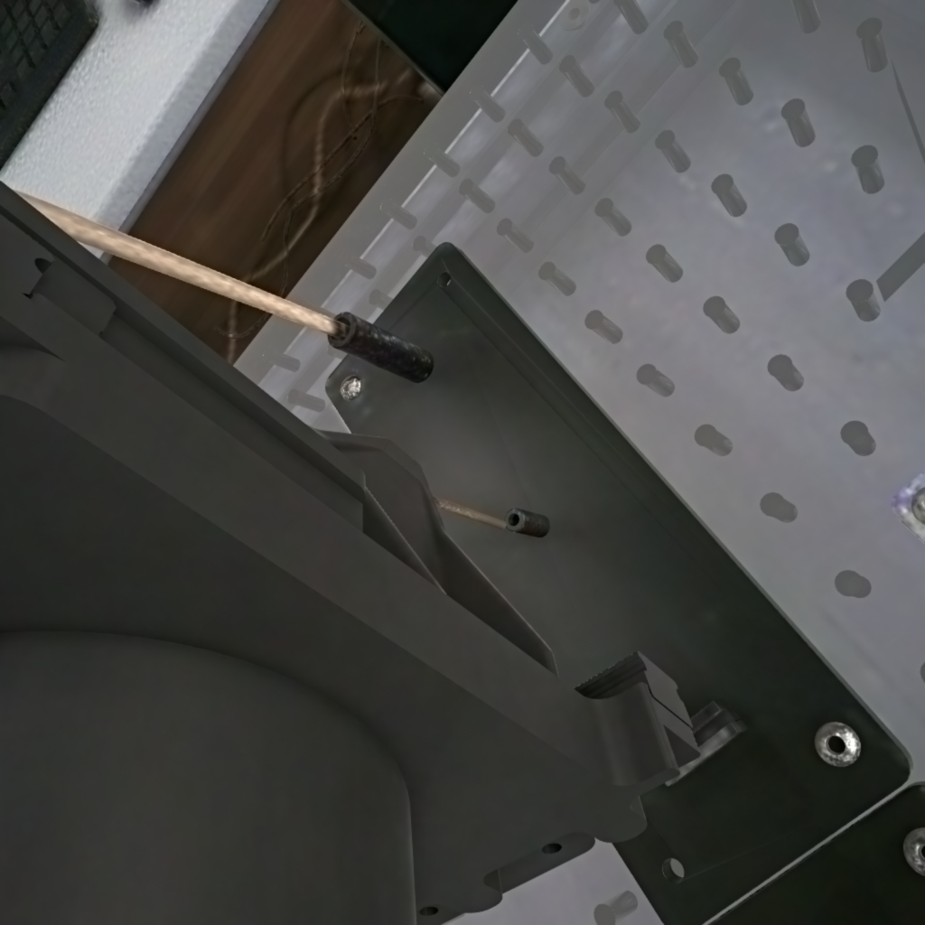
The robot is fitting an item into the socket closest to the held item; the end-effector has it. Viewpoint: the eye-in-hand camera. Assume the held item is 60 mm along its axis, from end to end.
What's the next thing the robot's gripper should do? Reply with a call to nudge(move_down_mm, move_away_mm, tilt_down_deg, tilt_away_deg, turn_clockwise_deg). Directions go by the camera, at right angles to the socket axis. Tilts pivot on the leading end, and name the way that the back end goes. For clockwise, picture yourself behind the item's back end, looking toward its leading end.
nudge(-2.1, 0.5, 3, 2, 0)

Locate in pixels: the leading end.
(503, 525)

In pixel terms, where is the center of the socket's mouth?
(513, 519)

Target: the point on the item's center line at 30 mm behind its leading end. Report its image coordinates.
(440, 503)

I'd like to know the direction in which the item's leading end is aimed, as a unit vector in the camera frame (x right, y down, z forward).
[0.52, 0.24, 0.82]

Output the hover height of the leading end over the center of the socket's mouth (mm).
5 mm

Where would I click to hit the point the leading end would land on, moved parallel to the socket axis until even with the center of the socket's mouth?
(513, 527)

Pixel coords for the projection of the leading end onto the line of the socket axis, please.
(503, 517)

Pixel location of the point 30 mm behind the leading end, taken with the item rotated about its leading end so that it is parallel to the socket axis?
(435, 509)
